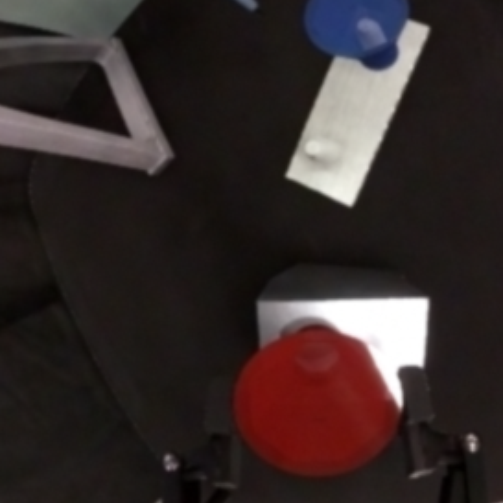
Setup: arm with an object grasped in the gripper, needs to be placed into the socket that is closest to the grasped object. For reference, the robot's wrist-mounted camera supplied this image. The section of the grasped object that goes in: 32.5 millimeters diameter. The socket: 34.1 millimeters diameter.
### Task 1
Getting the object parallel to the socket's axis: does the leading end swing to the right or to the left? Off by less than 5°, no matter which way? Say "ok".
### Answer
ok
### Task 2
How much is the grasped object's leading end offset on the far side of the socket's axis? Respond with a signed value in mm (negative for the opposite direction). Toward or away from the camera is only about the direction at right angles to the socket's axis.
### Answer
-0.1
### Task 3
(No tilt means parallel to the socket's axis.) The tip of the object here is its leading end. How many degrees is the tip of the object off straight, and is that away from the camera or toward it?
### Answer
5°, away from the camera
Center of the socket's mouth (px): x=310, y=350
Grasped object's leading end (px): x=316, y=351
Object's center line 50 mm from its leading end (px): x=317, y=397
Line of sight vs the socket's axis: 22°
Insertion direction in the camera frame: [-0.03, -0.15, 0.99]
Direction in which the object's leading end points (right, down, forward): [-0.02, -0.07, 1.00]
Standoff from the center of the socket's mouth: 1.3 mm
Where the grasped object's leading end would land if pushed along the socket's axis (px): x=316, y=350
